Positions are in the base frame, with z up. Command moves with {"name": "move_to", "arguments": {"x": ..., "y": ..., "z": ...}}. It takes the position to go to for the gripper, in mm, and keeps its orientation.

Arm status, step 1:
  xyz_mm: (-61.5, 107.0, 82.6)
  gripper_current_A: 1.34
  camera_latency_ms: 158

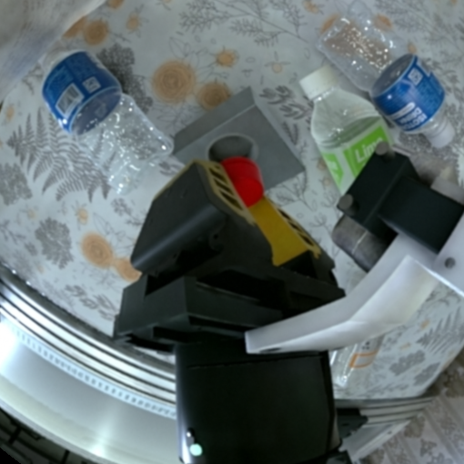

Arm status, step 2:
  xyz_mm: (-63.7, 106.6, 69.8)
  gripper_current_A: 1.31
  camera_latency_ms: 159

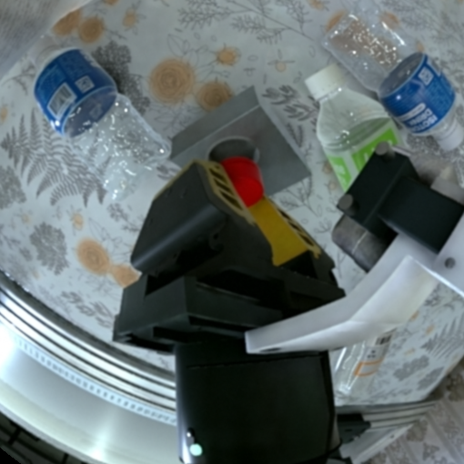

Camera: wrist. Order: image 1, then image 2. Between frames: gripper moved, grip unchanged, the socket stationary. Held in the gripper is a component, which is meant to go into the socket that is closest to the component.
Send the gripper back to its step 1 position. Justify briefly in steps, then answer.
Now at (-63.7, 106.6, 69.8)
Move by (2.2, 0.4, 12.8)
x: -63.7 + 2.2 = -61.5
y: 106.6 + 0.4 = 107.0
z: 69.8 + 12.8 = 82.6
Final answer: {"name": "move_to", "arguments": {"x": -61.5, "y": 107.0, "z": 82.6}}
